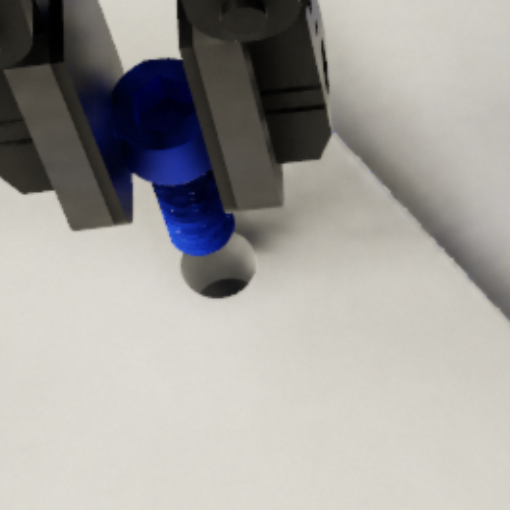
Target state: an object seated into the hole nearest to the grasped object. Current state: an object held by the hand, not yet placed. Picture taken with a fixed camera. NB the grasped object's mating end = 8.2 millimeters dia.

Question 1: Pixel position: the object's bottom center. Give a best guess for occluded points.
[202, 227]
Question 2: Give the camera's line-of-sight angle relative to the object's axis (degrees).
31.7
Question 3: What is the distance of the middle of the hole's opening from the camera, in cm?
43.0 cm
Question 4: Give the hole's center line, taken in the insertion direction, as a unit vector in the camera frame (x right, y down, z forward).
[-0.01, 0.40, 0.91]
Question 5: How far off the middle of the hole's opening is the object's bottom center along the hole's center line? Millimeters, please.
3.2 mm
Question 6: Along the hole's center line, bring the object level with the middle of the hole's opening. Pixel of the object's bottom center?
[204, 238]
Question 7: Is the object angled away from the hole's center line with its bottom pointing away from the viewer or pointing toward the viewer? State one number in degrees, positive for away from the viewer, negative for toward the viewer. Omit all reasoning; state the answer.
-5.2
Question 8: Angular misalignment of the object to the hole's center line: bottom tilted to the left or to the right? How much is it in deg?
2.7 deg right
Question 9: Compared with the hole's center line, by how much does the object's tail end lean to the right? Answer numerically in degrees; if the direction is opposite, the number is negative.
-2.7
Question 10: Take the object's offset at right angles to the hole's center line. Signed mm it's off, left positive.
1.0 mm
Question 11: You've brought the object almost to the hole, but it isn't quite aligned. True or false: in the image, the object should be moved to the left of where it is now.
False
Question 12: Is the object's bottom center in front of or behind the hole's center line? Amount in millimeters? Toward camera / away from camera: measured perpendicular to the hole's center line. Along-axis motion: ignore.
3.8 mm behind
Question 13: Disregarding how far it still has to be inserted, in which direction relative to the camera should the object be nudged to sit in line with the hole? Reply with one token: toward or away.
toward
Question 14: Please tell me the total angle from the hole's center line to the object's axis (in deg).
5.8
